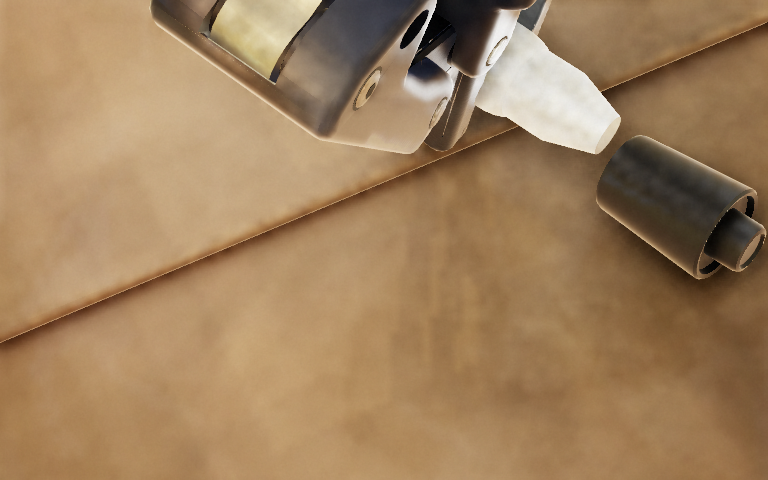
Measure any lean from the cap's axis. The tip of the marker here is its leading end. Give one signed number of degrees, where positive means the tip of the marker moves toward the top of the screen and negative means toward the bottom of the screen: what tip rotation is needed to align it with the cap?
2

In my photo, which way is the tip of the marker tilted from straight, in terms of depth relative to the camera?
Away from the camera

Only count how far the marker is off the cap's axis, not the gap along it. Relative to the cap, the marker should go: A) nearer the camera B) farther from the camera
B

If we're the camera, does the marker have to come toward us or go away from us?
away from us

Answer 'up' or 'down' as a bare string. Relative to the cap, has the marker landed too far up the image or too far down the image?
up

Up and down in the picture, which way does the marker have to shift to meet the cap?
Down

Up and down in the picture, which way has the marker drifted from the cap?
Up
